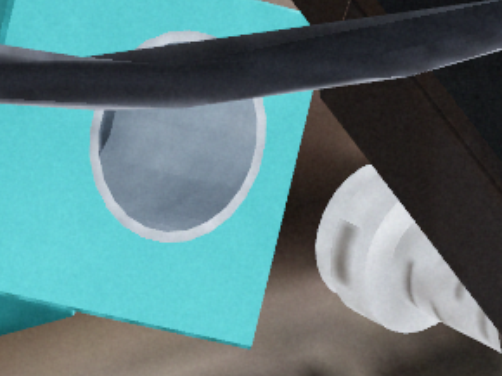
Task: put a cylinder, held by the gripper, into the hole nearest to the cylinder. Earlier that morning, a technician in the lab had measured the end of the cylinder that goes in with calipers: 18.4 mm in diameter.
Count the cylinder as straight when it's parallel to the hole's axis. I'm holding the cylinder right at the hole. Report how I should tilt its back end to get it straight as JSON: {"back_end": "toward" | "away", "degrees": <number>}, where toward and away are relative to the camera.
{"back_end": "toward", "degrees": 8}

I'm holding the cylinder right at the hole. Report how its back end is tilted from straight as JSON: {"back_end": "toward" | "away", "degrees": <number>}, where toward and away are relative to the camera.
{"back_end": "away", "degrees": 8}

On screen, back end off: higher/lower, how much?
Lower, 10°

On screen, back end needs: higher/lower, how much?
Higher, 10°

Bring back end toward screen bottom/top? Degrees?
Toward screen top, 10°

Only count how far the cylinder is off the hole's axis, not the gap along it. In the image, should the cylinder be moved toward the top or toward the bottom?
Top

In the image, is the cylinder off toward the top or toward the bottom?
Bottom

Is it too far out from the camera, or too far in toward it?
Too far out from the camera, 6 mm.

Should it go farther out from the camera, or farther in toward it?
Farther in toward the camera, 6 mm.

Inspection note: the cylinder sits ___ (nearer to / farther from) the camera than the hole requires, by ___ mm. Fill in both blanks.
Farther from, 6 mm
